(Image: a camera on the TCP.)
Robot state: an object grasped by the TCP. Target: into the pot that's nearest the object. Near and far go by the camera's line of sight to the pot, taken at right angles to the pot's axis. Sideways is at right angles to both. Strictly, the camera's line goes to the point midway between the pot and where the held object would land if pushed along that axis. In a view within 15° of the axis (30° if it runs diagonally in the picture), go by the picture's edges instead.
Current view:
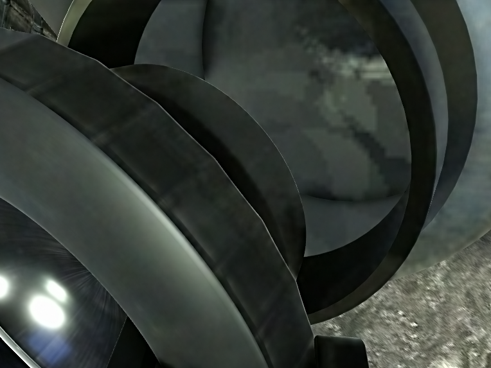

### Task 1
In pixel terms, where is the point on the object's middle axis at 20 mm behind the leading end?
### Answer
(124, 251)
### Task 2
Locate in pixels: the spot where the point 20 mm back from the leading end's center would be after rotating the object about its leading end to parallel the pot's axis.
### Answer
(130, 244)
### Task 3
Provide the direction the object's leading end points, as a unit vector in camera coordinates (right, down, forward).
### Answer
[0.56, -0.58, 0.59]
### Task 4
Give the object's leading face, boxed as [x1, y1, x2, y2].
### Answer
[79, 61, 308, 304]
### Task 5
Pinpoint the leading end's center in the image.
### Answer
(179, 201)
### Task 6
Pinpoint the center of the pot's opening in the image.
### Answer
(203, 173)
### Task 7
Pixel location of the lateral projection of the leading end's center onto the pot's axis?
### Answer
(185, 188)
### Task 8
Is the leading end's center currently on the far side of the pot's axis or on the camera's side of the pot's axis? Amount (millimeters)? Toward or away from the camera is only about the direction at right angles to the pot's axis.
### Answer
4.0 mm to the far side
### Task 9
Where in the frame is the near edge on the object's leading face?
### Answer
(267, 129)
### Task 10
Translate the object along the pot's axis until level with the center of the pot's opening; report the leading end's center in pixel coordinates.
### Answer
(197, 186)
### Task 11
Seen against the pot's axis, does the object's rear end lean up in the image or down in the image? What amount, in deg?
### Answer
1° down
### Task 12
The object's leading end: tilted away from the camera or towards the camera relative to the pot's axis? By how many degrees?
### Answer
9° towards
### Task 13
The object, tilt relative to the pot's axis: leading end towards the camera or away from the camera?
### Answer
Towards
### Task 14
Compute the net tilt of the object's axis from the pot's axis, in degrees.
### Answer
9
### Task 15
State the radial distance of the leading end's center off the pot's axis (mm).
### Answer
4.3
